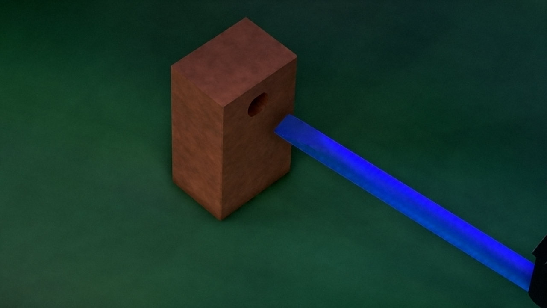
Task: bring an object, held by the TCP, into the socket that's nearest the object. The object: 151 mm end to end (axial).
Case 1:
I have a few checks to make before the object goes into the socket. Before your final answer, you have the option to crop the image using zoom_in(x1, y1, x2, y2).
zoom_in(230, 60, 370, 200)
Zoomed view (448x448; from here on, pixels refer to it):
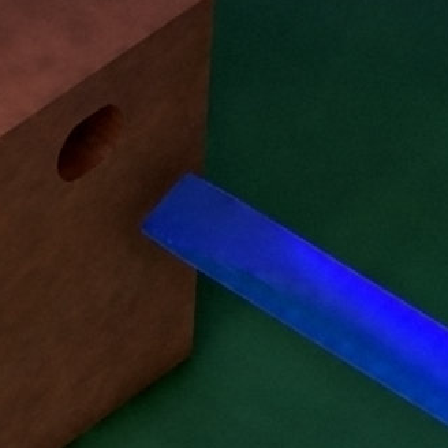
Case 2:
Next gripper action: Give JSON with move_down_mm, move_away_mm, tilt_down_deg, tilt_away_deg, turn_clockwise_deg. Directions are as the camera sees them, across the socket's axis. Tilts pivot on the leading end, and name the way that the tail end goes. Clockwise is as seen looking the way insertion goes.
{"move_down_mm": 0.0, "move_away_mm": -7.6, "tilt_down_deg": 6, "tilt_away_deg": -3, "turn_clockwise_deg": 0}
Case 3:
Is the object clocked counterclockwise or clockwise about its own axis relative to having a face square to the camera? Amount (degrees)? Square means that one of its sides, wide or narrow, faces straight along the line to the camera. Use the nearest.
clockwise, 21.9 degrees
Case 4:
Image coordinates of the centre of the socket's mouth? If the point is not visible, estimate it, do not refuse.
[90, 143]
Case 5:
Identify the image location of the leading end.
[163, 200]
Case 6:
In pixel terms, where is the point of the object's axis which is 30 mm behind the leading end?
[392, 342]
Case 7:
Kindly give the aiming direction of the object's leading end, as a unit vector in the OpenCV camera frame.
[-0.77, -0.49, 0.40]
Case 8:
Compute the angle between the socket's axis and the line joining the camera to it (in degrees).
61.6 degrees
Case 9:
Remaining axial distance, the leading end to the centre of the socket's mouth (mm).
7 mm
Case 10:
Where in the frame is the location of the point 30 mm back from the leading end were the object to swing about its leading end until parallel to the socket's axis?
[370, 362]
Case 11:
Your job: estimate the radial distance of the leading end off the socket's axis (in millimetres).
8 mm
